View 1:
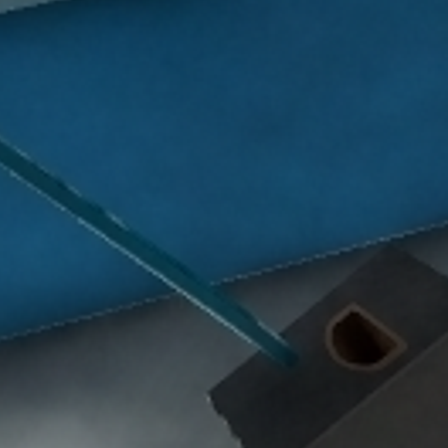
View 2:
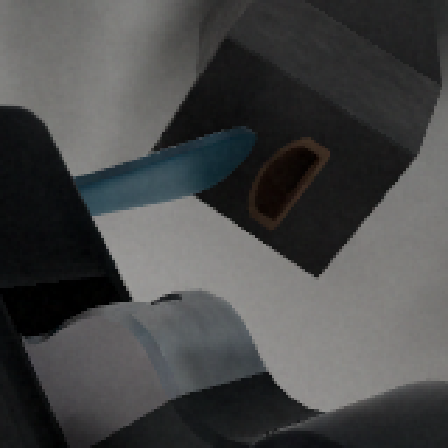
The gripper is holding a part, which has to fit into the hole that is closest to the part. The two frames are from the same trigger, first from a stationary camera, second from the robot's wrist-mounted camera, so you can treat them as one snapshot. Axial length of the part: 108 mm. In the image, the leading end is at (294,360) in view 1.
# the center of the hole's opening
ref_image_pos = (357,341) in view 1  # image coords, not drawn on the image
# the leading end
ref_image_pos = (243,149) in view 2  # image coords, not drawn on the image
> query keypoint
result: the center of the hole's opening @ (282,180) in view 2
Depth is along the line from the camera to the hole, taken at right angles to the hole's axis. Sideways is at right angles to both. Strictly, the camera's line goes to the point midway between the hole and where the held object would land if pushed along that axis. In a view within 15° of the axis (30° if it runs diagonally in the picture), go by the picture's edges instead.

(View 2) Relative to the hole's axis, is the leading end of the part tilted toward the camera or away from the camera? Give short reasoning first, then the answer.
Leading end at (243,149)
30 mm back along its center line: (156,170)
If it were straight, that would be at (189,232)
The difference has a component of 29.6 px toward the camera
At about 5.59 px/mm, that's 29.6 / 5.59 = 5.3 mm
Its rear end leans asin(5.3 / 30) = 10° that way, so its leading end points away from the camera
=> Away
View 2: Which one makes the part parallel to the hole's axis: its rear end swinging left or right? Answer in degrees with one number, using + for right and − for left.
17
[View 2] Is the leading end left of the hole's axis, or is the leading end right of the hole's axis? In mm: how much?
Left, 8.1 mm
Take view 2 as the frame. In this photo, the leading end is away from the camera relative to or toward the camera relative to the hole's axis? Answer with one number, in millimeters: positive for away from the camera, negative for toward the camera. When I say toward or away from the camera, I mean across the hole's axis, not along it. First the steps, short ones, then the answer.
View 2: leading end at (243,149), hole at (282,180)
View 1: leading end at (294,360), hole at (357,341)
Let g be the gap along the axis, d the offset away from view 2's camera, and s the offset to the right in view 2
s ≈ -8.1 mm
In view 2 it looks -1.5 mm out along the axis: 0.49 g + 0.87 d + 0.03 s = -1.5
In view 1 it looks 2.9 mm out along the axis: 0.87 g - 0.48 d + 0.09 s = 2.9
Solving: g = 2.6 mm, d = -2.9 mm
=> -2.9
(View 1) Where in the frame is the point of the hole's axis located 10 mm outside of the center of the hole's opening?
(319,287)
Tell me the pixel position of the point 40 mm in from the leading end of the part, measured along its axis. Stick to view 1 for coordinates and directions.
(41,196)
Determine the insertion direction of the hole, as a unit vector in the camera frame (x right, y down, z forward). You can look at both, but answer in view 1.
[0.56, 0.66, 0.50]
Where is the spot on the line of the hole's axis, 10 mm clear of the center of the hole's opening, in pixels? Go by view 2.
(267,206)
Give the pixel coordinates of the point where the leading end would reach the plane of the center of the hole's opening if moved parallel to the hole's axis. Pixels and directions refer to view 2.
(247,143)
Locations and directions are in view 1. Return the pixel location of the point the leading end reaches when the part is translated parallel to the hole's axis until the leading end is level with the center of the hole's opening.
(304,373)
